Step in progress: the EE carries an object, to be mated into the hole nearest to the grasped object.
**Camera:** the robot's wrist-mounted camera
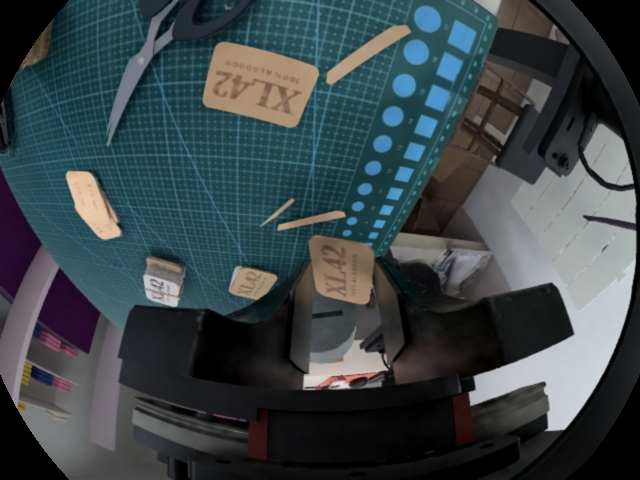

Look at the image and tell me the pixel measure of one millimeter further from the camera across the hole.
1.0
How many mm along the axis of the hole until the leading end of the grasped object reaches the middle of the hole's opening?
34.8 mm
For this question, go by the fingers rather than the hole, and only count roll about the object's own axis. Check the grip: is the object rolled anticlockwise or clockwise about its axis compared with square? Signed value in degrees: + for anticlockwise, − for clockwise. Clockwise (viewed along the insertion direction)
-19
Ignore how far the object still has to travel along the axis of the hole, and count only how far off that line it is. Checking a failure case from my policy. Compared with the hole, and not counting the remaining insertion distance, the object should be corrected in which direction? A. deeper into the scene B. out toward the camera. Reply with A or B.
A
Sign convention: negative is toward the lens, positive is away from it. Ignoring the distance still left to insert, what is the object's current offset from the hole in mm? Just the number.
-4.1
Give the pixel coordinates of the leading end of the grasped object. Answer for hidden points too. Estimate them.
(342, 299)
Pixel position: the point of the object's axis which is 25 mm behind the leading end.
(341, 278)
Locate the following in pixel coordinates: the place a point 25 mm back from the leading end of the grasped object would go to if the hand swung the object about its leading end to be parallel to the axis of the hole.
(342, 281)
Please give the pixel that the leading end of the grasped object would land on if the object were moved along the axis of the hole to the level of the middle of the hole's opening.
(342, 317)
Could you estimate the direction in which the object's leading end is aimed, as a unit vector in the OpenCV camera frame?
[0.09, 0.74, 0.66]
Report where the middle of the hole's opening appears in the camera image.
(318, 315)
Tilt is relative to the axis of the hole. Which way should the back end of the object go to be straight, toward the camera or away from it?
Toward the camera, by 7°.
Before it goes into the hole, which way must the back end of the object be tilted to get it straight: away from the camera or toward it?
The back end must be tilted 7° toward the camera.
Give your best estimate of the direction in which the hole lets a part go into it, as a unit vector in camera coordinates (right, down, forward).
[0.08, 0.66, 0.75]
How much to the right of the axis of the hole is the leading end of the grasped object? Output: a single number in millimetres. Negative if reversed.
20.7
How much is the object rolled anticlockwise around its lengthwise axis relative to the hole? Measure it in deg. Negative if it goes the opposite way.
-25
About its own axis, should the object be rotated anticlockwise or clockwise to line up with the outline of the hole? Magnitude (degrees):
anticlockwise, 25°
